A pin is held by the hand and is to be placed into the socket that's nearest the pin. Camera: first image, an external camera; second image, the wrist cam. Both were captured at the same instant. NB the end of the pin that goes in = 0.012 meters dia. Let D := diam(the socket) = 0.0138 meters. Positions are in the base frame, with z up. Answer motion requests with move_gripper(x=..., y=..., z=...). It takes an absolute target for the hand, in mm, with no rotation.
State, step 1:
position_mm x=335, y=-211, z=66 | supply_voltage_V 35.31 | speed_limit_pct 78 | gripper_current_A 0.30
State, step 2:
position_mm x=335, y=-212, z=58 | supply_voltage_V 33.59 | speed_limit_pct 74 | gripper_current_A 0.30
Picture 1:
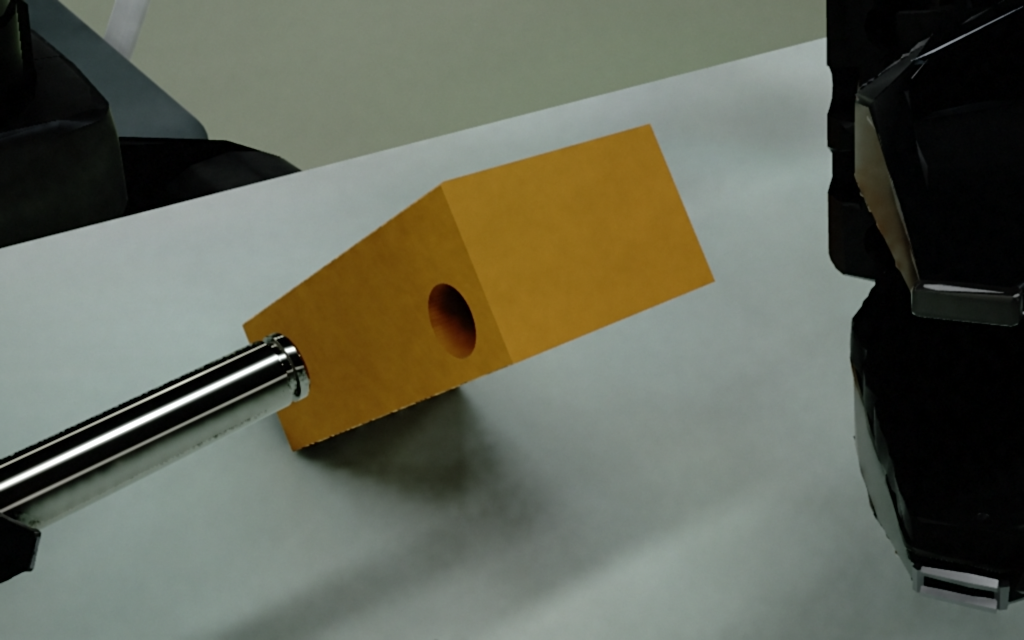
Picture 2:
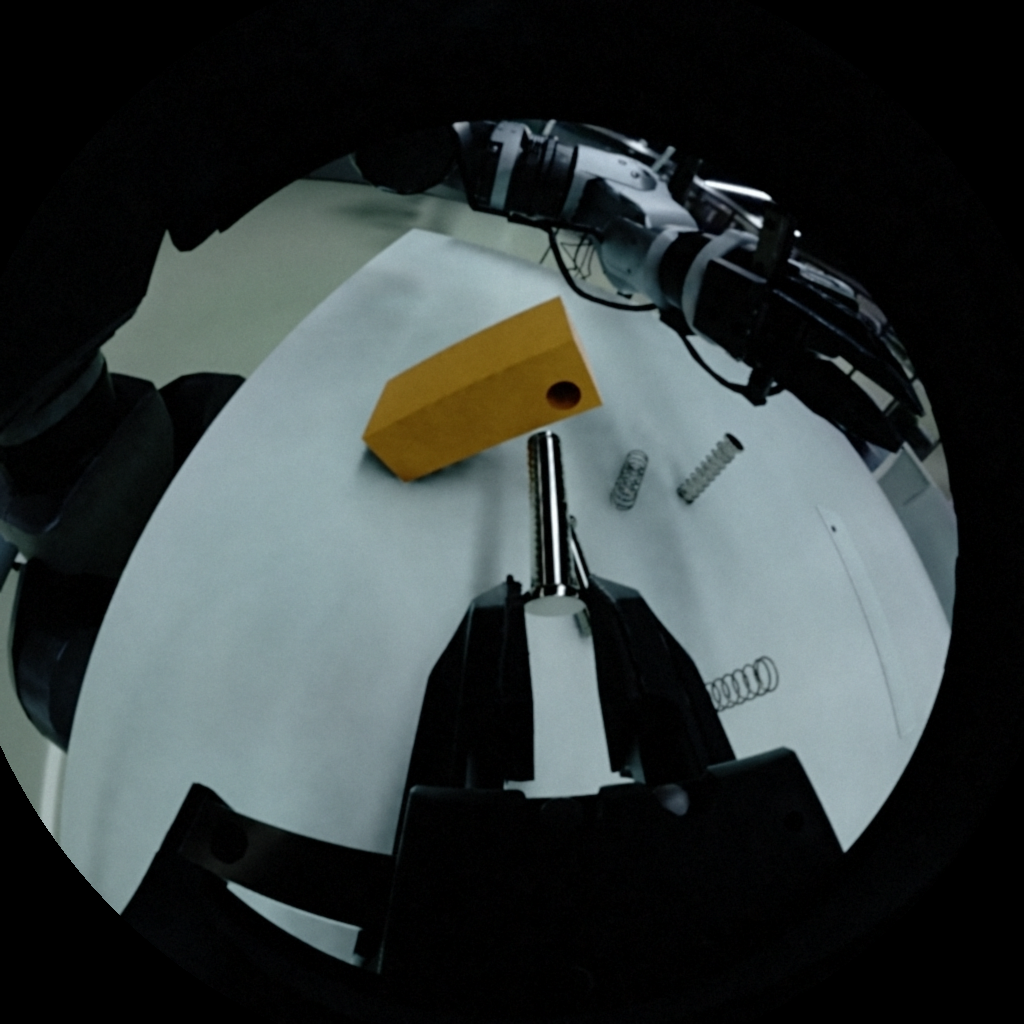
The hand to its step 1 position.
move_gripper(x=335, y=-211, z=66)

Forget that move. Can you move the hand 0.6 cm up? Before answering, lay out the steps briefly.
Now at x=335, y=-212, z=58
Move by x=0, y=0, z=6
x: 335 + 0 = 335
y: -212 + 0 = -212
z: 58 + 6 = 64
So: move_gripper(x=335, y=-212, z=64)
